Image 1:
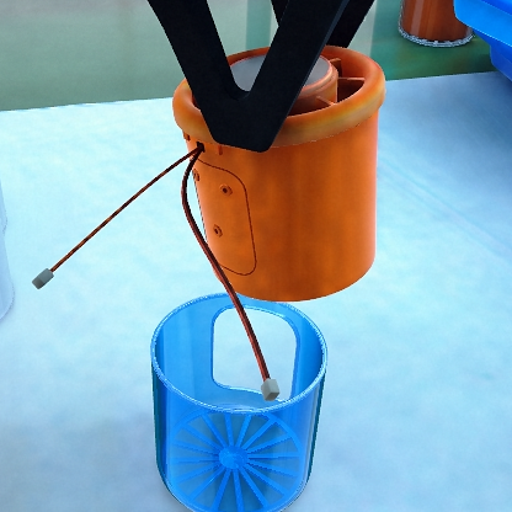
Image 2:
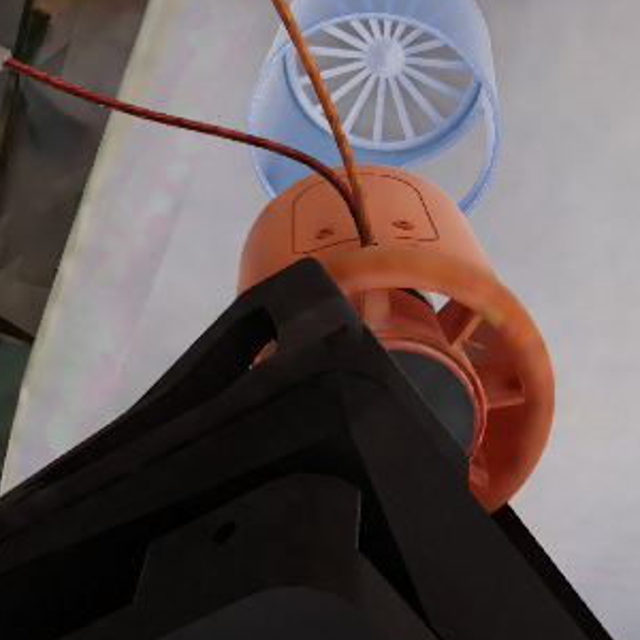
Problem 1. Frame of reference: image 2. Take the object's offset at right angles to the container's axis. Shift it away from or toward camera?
Toward
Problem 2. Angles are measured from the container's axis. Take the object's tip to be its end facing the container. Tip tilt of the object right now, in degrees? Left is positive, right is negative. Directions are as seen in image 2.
+7.4°
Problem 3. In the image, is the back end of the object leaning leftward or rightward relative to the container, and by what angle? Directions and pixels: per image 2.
Rightward, 7.4°
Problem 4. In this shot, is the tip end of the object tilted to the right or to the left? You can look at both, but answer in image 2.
It's tilted to the left.
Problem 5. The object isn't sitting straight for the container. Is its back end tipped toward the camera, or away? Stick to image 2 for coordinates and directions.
Toward
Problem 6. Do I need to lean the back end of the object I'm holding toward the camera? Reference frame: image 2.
No.
